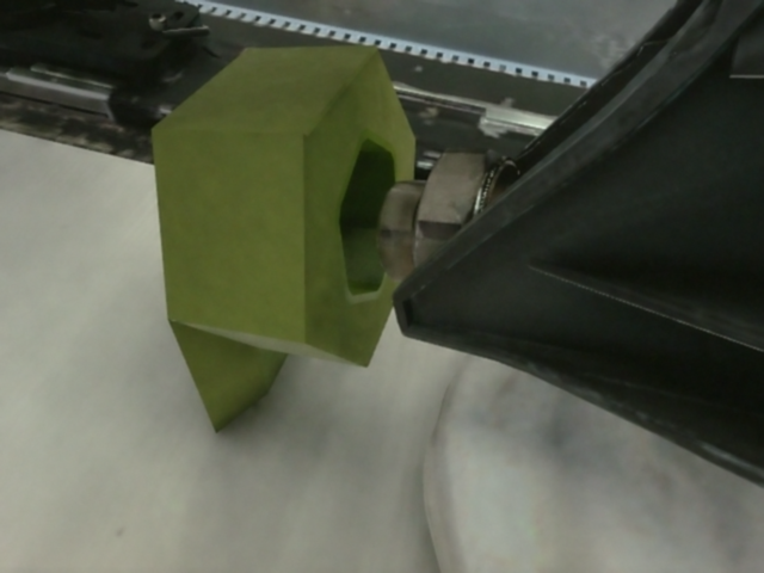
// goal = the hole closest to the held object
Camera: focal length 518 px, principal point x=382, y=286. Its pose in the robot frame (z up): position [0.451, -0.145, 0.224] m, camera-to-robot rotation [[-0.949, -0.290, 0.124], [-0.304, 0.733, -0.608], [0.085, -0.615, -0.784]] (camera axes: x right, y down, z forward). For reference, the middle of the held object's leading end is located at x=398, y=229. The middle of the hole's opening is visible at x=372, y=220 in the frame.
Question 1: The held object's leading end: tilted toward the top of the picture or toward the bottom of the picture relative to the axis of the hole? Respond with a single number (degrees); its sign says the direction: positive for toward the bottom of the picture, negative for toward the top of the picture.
0
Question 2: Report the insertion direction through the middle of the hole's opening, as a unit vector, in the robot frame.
[0.97, 0.00, -0.26]
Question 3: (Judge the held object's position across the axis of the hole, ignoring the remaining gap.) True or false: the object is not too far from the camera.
True
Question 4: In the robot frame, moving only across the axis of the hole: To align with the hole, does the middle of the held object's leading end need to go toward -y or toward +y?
-y
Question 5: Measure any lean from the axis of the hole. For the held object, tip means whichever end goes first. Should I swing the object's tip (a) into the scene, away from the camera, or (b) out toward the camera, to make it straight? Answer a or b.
b
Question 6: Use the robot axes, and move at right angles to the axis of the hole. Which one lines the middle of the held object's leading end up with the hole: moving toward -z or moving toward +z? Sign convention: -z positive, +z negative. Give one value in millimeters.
+1
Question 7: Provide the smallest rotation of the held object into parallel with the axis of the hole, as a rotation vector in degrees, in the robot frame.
[2, -6, 6]
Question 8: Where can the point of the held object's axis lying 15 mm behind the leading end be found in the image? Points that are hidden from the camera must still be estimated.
x=451, y=234
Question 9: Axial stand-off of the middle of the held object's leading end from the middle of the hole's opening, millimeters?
9 mm
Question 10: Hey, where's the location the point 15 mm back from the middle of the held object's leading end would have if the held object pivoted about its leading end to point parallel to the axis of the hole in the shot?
x=453, y=234
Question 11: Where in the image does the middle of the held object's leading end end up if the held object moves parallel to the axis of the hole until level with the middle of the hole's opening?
x=367, y=226
